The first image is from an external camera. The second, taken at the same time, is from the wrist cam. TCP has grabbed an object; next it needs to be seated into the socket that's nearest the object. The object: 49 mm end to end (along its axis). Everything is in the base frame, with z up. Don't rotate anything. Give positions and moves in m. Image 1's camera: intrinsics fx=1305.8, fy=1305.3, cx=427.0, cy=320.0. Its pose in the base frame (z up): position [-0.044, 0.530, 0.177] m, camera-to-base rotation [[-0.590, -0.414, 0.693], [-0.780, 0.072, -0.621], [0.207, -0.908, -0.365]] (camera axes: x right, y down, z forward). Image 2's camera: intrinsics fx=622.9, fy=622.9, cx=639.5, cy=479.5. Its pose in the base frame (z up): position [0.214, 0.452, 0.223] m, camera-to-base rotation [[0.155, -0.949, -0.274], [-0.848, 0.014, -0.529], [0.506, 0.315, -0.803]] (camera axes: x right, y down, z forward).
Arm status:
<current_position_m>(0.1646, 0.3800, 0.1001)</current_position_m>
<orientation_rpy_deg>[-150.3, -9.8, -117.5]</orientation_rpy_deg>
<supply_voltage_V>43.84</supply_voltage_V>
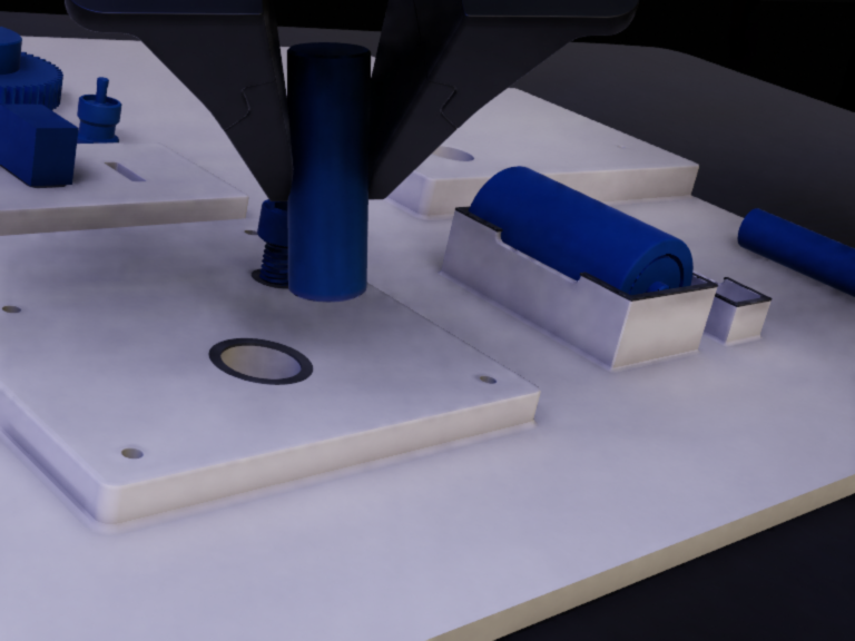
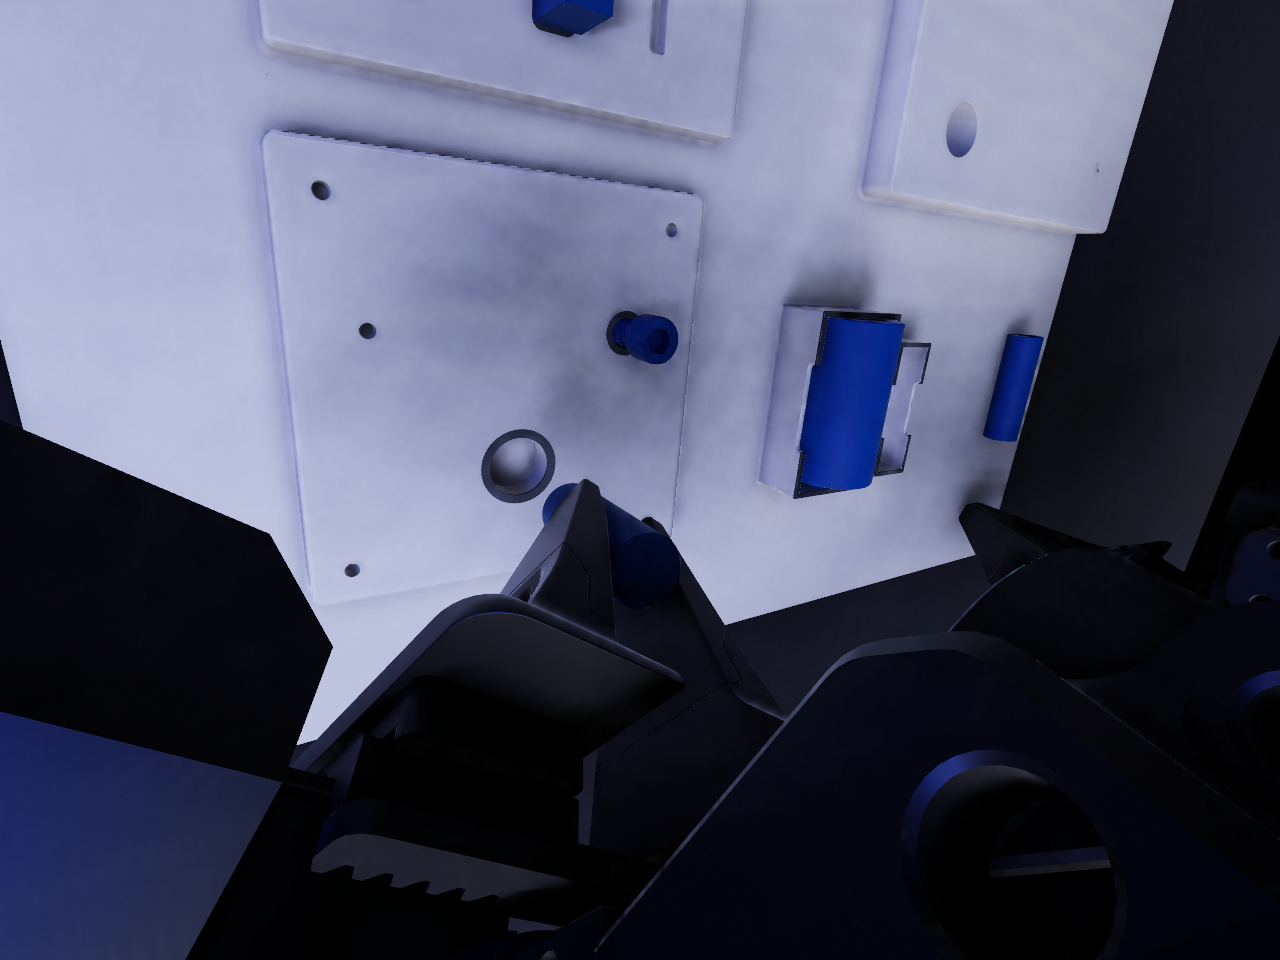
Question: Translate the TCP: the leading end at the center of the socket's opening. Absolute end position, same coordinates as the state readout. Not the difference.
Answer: (0.1715, 0.3884, 0.0813)
